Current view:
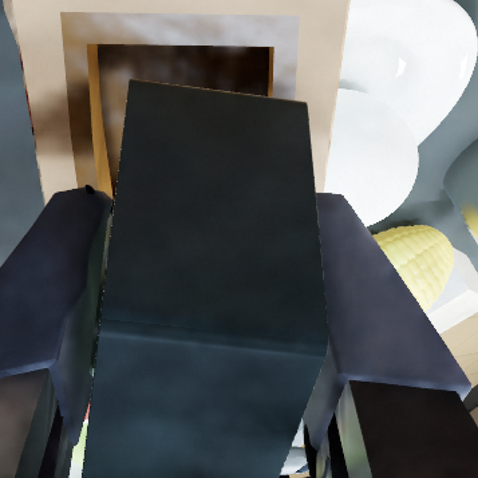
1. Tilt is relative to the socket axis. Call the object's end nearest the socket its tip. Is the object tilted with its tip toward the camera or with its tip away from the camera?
It's tilted 3° with its tip away from the camera.

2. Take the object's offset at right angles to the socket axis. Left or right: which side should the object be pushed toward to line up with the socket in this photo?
left

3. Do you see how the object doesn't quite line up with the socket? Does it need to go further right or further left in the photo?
It needs to go further left.

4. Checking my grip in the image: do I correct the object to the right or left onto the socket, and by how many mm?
Left, 2 mm

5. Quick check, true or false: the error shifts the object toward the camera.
False

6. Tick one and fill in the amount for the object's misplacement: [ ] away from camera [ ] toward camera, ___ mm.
Away from camera, 2 mm

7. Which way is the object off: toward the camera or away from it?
Away from the camera, 2 mm.

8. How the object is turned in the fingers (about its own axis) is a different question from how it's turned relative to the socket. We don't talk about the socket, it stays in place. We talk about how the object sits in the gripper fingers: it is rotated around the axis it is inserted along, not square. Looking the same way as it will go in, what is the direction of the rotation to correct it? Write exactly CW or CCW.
CCW

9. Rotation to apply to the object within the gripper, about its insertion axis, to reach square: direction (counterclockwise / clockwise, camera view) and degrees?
counterclockwise, 7°

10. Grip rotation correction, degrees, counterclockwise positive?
+7°

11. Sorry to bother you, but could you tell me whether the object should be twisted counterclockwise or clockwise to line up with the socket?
Counterclockwise

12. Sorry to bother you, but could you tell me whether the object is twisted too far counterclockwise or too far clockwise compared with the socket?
Clockwise

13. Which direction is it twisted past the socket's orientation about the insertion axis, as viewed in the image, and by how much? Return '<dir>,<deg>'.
clockwise,8
